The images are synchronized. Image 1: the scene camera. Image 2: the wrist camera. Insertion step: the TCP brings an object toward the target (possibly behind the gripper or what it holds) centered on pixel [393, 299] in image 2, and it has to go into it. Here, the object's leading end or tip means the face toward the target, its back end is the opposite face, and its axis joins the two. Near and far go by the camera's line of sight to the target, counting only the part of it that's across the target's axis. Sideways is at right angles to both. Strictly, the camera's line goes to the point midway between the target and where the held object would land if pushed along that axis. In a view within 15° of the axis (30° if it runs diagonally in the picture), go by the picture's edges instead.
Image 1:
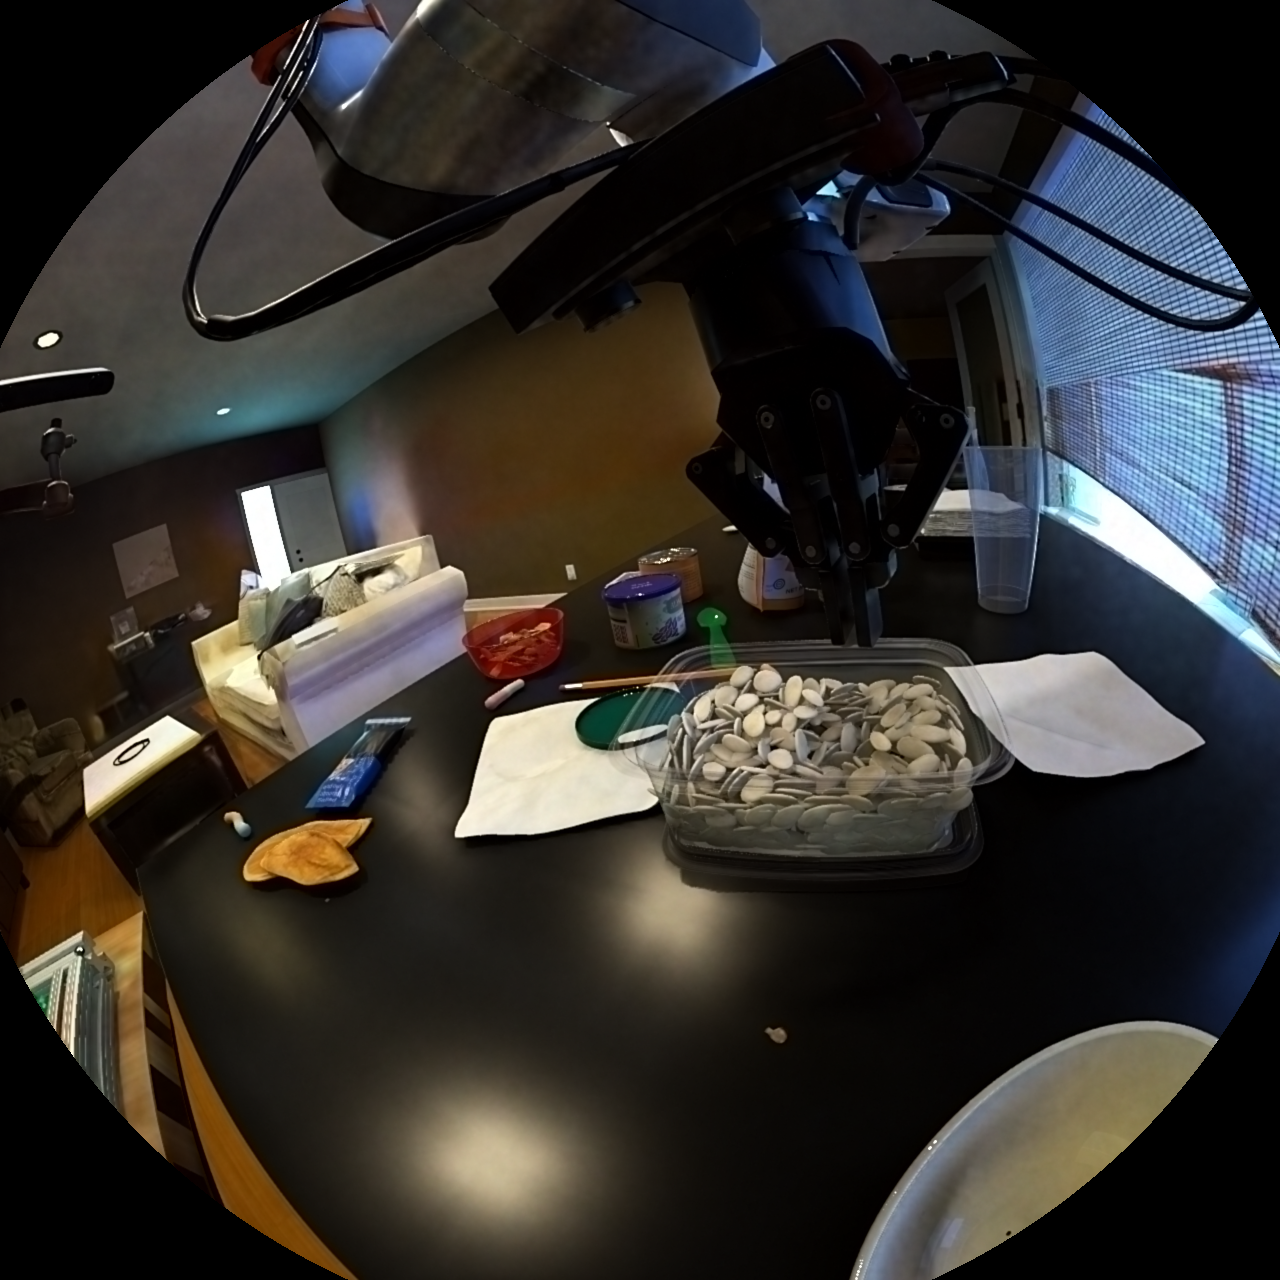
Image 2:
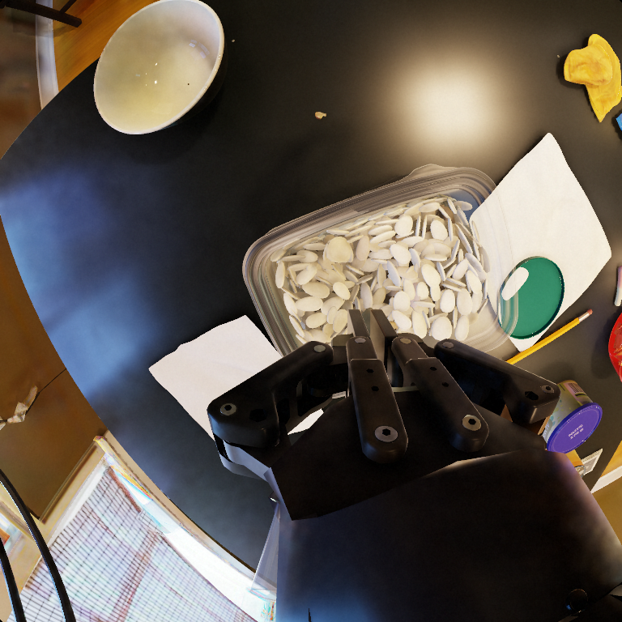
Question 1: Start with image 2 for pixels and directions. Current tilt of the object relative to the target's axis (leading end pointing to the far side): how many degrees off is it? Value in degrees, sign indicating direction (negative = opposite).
+8
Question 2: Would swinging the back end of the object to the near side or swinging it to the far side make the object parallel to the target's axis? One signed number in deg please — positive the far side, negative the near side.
+8
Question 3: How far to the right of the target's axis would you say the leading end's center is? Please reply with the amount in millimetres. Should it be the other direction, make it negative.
-20.3
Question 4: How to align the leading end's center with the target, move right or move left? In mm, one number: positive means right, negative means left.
+20.3
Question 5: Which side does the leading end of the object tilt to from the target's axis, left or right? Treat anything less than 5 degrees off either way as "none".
Left
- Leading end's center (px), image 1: (854, 637)
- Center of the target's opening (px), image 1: (814, 693)
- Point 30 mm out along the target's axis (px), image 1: (812, 638)
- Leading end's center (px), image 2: (367, 324)
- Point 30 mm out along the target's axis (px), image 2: (401, 319)
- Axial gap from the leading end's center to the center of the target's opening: 31.9 mm
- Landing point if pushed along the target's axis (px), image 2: (363, 302)
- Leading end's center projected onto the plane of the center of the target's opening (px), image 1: (854, 697)
